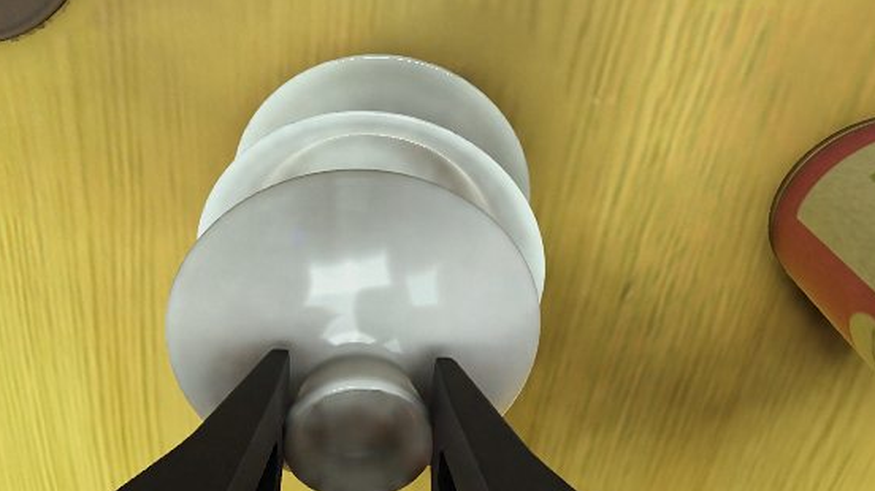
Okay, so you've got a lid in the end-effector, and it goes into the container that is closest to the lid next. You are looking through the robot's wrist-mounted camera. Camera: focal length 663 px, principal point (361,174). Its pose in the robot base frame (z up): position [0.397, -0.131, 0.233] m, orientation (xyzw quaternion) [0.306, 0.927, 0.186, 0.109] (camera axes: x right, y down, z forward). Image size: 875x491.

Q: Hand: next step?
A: Swing the lid's tail end 7° left, pivoting on its leading end. Shift the lid 7 mm farther from the camera. Then push it straight in.
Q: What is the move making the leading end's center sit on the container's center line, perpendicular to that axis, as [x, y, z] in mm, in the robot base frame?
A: [4.8, 5.5, 0.0]
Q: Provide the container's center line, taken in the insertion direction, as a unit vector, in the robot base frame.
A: [0.00, 0.00, -1.00]
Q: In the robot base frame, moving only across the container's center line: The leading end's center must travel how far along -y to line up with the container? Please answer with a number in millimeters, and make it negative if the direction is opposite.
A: -6
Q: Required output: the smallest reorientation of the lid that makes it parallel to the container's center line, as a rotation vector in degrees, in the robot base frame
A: [4, 6, 0]
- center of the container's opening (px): (365,276)
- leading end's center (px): (354,336)
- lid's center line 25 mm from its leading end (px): (358,429)
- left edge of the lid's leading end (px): (166,320)
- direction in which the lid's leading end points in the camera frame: [-0.04, -0.40, 0.92]
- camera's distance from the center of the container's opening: 16.9 cm
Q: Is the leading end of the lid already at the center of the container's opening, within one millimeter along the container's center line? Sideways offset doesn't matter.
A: no
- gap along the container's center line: 33 mm
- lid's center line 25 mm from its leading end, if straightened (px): (339,430)
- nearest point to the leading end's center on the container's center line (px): (352,364)
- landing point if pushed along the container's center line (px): (367,251)
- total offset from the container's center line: 7 mm
